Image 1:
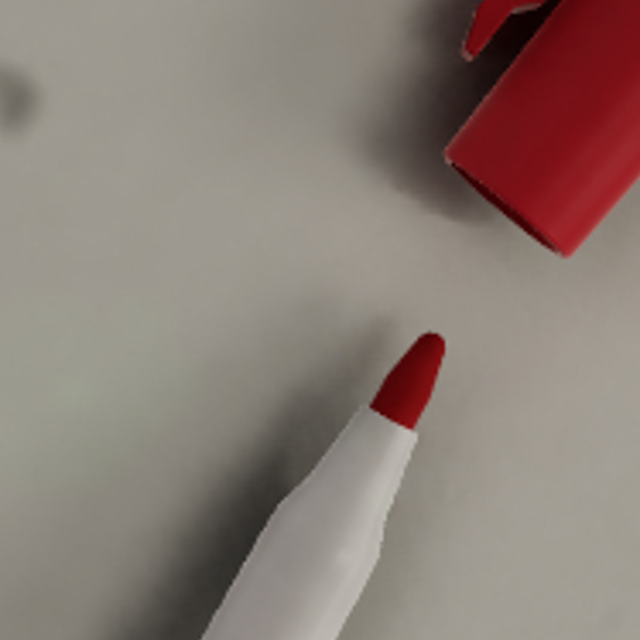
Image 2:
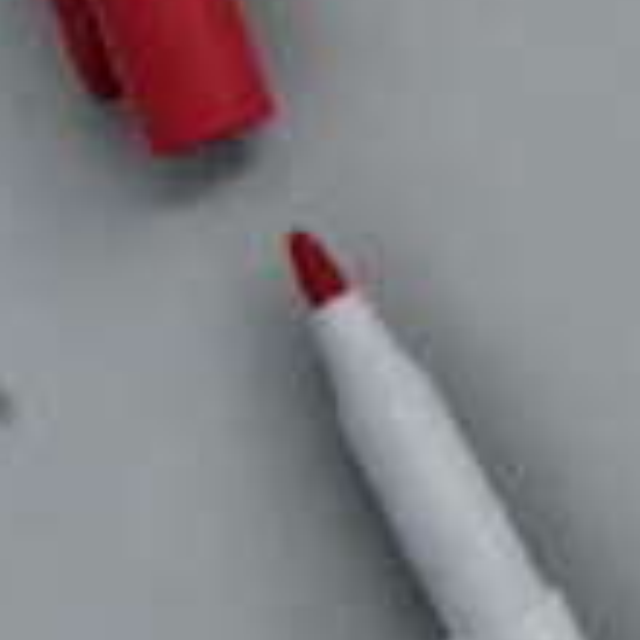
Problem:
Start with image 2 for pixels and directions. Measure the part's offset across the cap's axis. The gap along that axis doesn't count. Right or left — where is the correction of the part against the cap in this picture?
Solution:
Left

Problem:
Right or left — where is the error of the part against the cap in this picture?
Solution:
Right

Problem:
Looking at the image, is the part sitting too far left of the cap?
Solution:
No

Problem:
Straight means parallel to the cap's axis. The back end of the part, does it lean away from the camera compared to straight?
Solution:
No

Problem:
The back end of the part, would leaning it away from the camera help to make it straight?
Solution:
Yes

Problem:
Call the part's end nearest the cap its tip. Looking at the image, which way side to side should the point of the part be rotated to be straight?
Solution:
Right

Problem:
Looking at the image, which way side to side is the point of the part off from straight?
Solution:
Left

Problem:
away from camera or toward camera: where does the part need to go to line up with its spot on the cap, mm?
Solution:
toward camera, 1.1 mm

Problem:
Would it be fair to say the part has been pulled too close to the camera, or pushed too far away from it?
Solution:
pushed

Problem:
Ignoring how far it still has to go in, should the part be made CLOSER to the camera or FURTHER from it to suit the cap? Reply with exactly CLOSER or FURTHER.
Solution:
CLOSER
